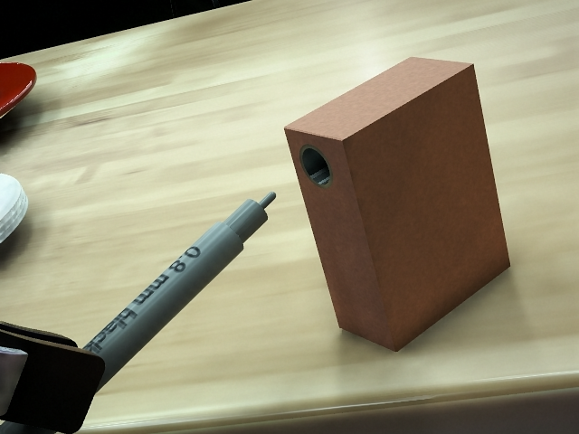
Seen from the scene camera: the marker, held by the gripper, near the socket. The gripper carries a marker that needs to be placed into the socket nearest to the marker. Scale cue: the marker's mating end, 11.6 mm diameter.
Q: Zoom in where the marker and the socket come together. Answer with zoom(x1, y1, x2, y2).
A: zoom(160, 110, 360, 310)
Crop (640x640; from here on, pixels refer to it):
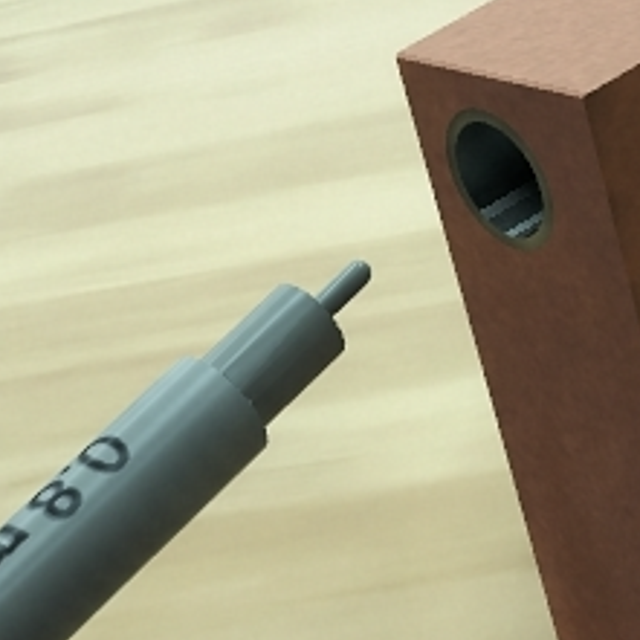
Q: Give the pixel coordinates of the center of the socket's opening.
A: (499, 180)
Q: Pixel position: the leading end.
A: (367, 265)
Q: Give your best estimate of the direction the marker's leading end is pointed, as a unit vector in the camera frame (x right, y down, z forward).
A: [0.65, -0.64, 0.41]
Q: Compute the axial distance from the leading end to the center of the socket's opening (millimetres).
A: 16.2
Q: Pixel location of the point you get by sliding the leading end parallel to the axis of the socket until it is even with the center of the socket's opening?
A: (491, 191)
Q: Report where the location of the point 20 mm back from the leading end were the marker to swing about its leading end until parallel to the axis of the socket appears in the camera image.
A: (205, 361)
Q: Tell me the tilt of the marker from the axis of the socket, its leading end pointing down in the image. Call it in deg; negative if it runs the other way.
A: -11.8
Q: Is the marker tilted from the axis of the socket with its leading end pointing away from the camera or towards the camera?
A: Towards
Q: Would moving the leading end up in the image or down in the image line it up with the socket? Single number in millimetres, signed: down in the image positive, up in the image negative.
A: -0.6
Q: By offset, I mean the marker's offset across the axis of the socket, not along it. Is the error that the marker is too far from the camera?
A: Yes
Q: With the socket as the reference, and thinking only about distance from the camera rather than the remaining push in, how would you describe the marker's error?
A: Further from the camera than the target
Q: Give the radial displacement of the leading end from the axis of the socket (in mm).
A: 2.4
